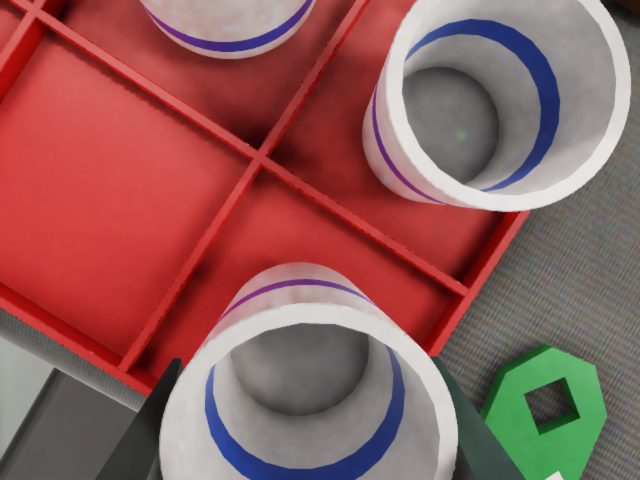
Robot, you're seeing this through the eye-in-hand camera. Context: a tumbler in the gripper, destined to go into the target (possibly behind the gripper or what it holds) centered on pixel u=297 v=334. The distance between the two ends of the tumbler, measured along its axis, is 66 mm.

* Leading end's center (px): (299, 337)
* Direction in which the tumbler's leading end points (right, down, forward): [-0.07, -0.12, 0.99]
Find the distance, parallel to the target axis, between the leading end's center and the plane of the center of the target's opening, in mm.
Hard to tell when looking along the axis: about 0 to 19 mm. A side view would settle it.
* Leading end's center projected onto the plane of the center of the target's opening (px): (298, 330)
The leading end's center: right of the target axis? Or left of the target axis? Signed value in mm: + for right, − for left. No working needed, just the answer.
0
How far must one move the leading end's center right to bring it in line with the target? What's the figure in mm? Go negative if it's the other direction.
0
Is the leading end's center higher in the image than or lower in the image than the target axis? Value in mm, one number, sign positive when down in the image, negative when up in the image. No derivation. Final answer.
-1
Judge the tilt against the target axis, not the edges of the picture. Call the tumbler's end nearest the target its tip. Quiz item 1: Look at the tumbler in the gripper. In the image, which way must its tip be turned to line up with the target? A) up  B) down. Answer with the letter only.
B
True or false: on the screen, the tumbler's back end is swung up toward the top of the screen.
False
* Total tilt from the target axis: 5 deg
